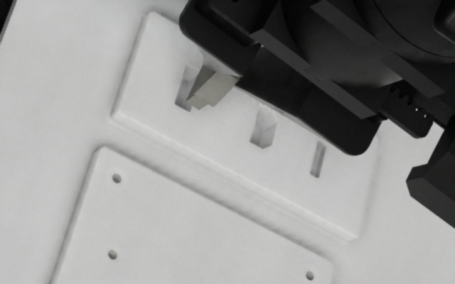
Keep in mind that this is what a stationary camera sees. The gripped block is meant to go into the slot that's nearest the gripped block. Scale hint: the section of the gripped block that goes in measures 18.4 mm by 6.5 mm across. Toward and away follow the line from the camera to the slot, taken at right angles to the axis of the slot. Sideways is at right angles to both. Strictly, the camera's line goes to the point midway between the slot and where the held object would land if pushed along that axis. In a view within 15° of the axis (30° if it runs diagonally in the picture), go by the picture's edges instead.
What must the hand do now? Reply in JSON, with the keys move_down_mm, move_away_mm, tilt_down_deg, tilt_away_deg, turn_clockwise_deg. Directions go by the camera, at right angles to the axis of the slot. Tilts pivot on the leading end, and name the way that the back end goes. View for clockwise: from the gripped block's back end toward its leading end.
{"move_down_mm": -2.8, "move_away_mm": 2.1, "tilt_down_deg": 0, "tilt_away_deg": 1, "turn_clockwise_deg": -7}
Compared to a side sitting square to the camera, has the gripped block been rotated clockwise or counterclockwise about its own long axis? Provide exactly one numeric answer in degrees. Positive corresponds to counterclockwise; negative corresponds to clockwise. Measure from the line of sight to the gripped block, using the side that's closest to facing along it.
26
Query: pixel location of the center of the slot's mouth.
[188, 87]
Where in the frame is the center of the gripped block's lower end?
[200, 87]
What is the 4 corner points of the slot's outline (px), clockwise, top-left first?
[186, 63], [202, 71], [190, 112], [174, 103]
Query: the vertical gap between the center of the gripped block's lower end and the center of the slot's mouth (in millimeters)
9.2 mm
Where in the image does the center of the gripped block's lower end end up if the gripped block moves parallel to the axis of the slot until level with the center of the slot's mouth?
[189, 95]
